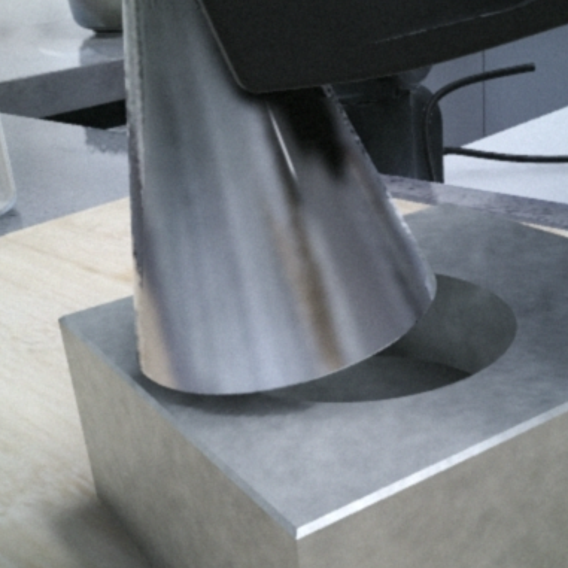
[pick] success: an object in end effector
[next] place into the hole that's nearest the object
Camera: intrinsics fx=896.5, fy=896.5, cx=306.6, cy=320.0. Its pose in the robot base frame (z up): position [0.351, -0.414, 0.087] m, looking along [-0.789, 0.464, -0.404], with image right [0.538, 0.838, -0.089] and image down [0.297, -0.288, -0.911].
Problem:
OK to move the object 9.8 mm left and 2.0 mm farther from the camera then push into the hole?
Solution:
Not yet. That move goes the wrong way. Swing the object's back end 8° right, pivoting on its leading end. Move the object 9.8 mm right and 2.0 mm farther from the camera. Then guide it straight in.

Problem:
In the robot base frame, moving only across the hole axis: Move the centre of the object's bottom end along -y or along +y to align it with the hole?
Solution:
+y

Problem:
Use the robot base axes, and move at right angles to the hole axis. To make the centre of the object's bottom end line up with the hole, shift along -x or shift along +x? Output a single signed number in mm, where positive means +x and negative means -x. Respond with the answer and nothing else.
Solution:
3.4

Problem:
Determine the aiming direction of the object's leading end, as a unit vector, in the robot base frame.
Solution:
[0.05, 0.14, -0.99]

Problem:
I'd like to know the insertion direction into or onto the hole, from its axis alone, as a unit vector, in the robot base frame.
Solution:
[0.00, 0.00, -1.00]
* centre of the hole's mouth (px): [357, 325]
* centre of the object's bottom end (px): [284, 311]
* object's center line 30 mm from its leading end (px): [224, 94]
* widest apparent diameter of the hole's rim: 315 px
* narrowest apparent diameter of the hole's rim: 131 px
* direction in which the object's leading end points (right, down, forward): [0.23, 0.88, 0.42]
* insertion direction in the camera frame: [0.09, 0.91, 0.40]
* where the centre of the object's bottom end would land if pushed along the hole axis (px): [287, 337]
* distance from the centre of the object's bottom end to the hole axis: 10.0 mm
